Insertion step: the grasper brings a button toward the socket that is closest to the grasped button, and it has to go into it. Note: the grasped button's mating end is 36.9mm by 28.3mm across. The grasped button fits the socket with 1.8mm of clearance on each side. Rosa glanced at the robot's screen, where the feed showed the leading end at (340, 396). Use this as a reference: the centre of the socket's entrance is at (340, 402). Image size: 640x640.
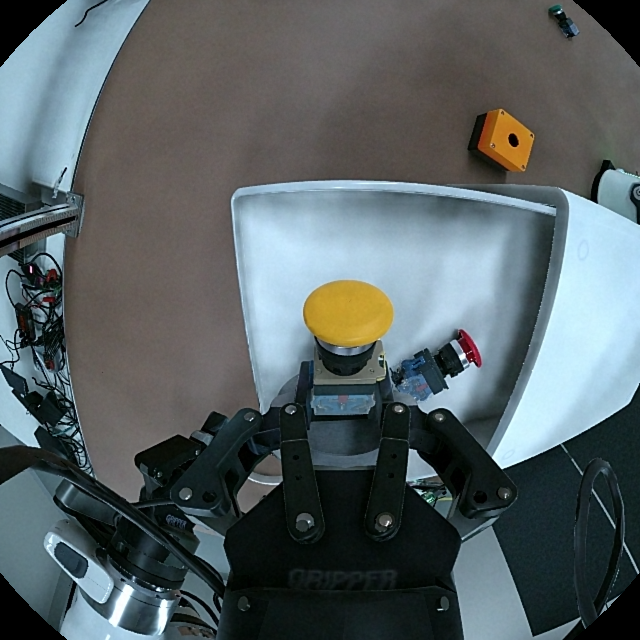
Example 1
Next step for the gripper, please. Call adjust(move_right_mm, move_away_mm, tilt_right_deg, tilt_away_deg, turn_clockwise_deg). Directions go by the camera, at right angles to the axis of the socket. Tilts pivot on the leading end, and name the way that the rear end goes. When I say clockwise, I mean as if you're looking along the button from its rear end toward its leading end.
adjust(0.4, -0.4, 0, 18, -4)

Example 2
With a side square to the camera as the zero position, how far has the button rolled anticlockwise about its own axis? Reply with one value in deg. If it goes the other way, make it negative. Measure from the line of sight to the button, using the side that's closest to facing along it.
6

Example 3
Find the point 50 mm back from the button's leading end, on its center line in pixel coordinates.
(344, 346)

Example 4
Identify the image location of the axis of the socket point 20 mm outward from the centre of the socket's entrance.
(342, 378)

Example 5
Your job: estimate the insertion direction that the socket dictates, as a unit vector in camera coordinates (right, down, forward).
[-0.01, 0.89, 0.45]

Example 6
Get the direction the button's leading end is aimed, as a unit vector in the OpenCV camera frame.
[0.02, 0.71, 0.71]

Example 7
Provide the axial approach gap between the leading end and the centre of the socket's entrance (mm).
4.6 mm

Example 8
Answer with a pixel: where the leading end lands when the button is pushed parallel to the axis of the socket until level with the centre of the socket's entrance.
(340, 401)
